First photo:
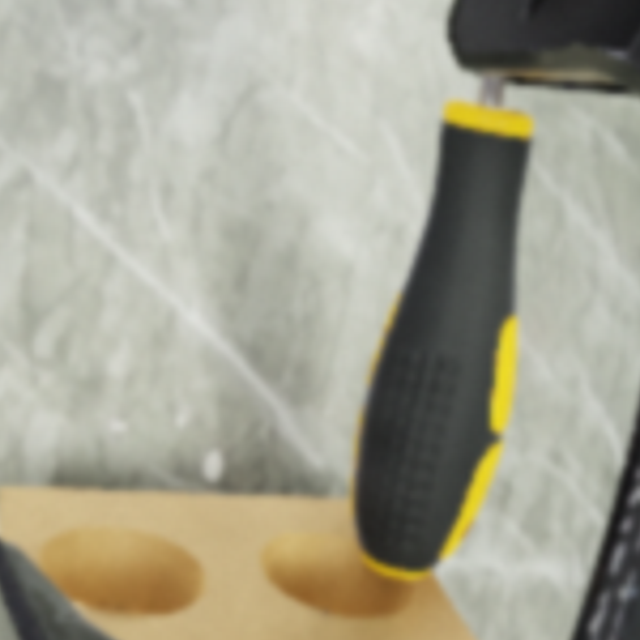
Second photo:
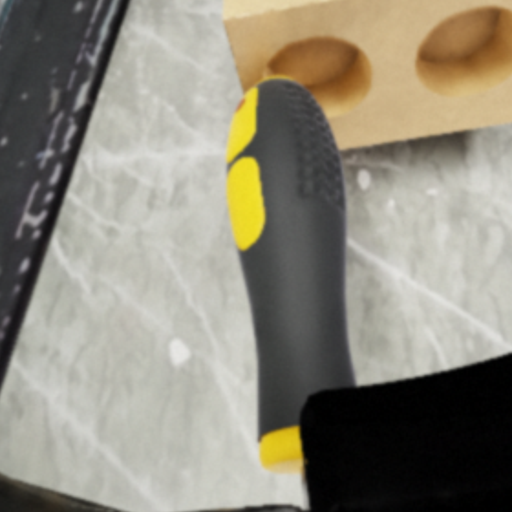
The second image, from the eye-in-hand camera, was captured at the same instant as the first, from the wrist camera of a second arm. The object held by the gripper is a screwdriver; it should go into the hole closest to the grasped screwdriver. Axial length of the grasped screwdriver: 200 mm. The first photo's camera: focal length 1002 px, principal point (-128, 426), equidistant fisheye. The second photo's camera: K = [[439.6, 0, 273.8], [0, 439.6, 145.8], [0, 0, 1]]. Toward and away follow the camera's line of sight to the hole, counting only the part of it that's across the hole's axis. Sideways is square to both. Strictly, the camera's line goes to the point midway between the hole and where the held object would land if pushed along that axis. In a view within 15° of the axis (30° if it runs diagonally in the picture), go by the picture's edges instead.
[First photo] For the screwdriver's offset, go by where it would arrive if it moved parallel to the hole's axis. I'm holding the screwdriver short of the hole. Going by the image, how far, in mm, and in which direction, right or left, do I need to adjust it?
12.4 mm, left
